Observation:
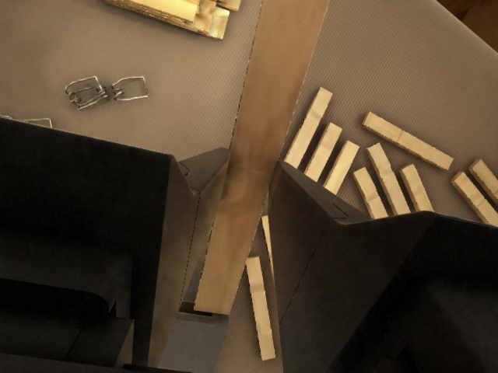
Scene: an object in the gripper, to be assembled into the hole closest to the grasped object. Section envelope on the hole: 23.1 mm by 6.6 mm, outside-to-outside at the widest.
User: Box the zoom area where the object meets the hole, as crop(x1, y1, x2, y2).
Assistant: crop(120, 200, 270, 350)
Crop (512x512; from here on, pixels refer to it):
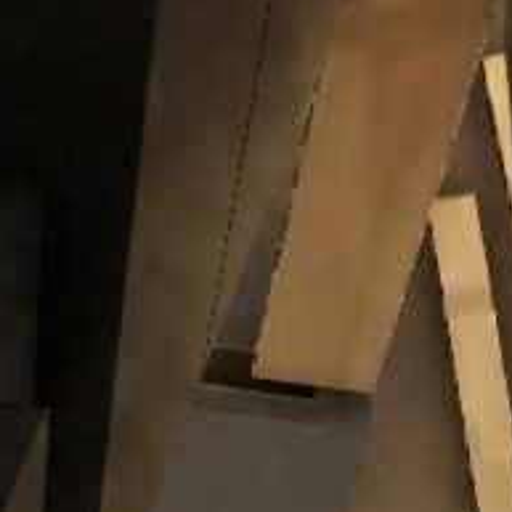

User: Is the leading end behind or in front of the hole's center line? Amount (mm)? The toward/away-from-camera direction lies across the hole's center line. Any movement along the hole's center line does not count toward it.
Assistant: In front, 1.0 mm

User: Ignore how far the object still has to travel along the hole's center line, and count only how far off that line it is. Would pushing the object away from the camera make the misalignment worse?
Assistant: No

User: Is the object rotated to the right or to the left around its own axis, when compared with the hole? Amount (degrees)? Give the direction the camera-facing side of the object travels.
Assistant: 0 deg

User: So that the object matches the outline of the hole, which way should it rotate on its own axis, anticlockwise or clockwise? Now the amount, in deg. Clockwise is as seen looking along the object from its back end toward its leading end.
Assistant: 0 deg

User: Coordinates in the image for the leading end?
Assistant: [313, 378]

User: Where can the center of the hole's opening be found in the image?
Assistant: [250, 370]

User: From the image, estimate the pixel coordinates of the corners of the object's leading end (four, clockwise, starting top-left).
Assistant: [253, 362], [373, 379], [372, 393], [251, 377]

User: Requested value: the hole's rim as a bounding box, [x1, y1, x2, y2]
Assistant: [171, 341, 324, 400]

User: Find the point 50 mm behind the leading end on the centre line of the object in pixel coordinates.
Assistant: [379, 132]

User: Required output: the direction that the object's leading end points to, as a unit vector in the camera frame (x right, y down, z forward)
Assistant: [-0.24, 0.85, 0.46]

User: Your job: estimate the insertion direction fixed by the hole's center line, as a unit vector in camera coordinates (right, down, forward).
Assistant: [-0.25, 0.85, 0.47]

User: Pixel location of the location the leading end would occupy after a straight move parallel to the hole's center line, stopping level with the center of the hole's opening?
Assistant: [309, 390]
